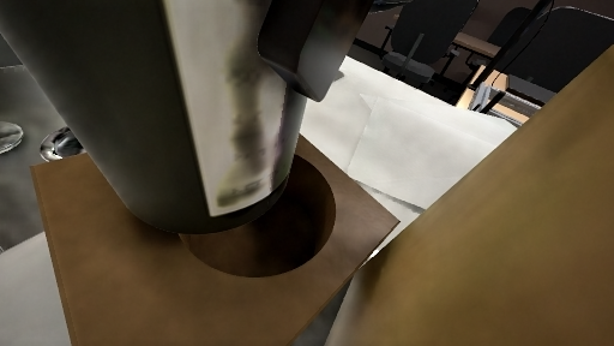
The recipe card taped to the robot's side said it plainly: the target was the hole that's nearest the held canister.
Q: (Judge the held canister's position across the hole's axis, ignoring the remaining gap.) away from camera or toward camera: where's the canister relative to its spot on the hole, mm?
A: away from camera, 13.8 mm
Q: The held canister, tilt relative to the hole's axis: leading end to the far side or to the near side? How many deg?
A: far side, 0.3 deg
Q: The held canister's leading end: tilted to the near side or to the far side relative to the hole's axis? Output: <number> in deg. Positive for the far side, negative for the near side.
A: 0.3
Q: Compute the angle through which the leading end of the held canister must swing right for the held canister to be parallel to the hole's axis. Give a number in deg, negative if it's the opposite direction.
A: -0.9
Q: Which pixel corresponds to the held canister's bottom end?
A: (214, 168)
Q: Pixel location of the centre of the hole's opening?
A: (262, 195)
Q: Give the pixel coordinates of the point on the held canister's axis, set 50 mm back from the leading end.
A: (197, 39)
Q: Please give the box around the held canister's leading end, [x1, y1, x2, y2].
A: [122, 124, 286, 236]
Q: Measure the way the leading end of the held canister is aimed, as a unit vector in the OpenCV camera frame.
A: [-0.22, 0.67, 0.71]
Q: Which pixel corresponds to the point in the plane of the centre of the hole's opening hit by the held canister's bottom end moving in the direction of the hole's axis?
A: (214, 171)
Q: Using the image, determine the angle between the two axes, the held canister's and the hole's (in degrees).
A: 1.0 deg
